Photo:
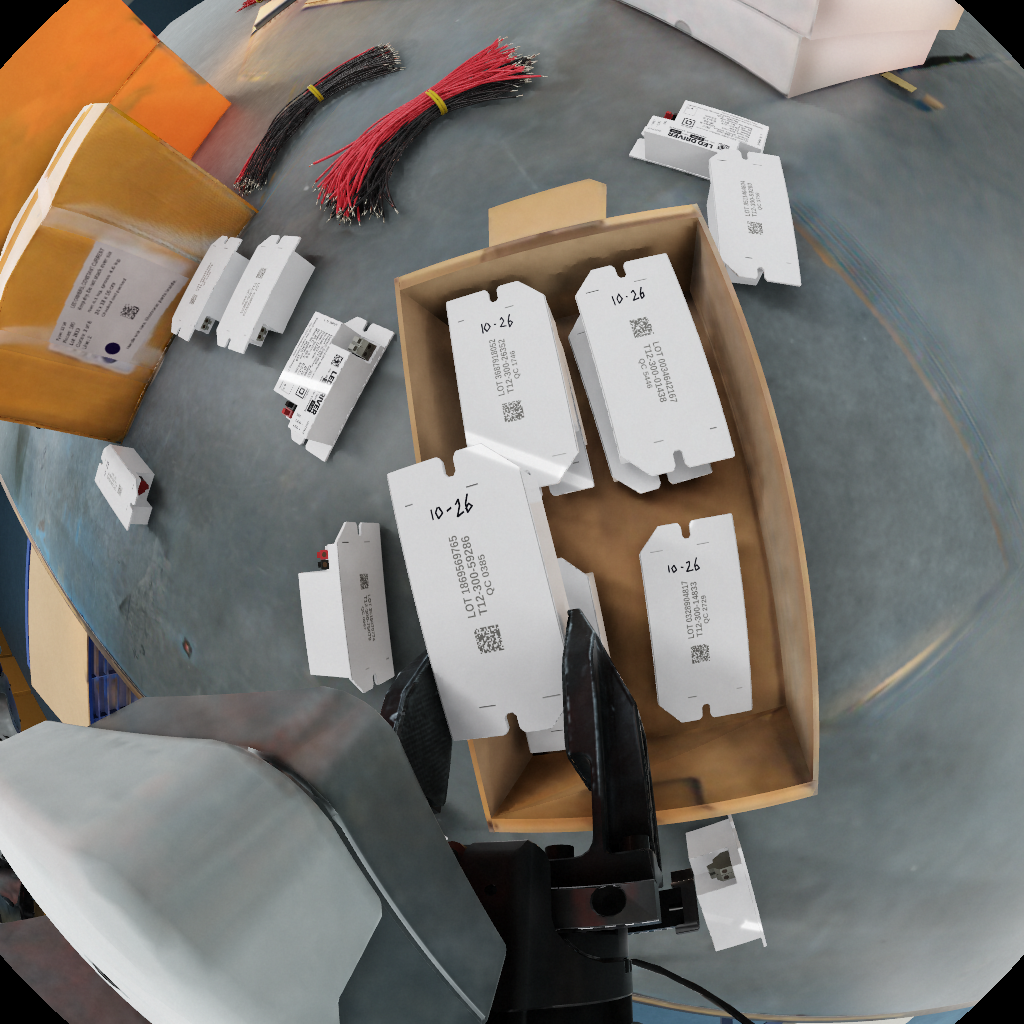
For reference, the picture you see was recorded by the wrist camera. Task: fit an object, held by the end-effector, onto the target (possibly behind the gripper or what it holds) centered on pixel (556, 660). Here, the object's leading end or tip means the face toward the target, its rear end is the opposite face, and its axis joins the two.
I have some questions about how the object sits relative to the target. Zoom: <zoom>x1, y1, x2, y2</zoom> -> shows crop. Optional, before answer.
<zoom>230, 290, 790, 850</zoom>
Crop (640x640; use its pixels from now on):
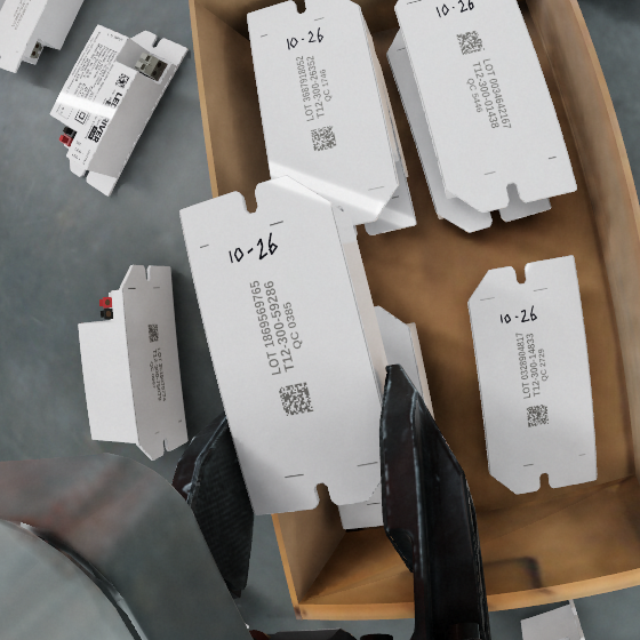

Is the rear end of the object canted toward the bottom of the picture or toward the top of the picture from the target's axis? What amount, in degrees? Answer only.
0°

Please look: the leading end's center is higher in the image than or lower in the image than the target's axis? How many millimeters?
higher, 35.1 mm

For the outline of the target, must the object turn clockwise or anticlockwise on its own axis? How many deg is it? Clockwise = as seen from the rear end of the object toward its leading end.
clockwise, 2°

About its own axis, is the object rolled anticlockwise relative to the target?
yes
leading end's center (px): [311, 339]
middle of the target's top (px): [372, 423]
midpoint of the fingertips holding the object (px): [312, 387]
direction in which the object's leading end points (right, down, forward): [0.24, 0.05, 0.97]
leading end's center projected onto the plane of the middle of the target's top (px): [340, 326]
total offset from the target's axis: 37.1 mm
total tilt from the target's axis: 1°
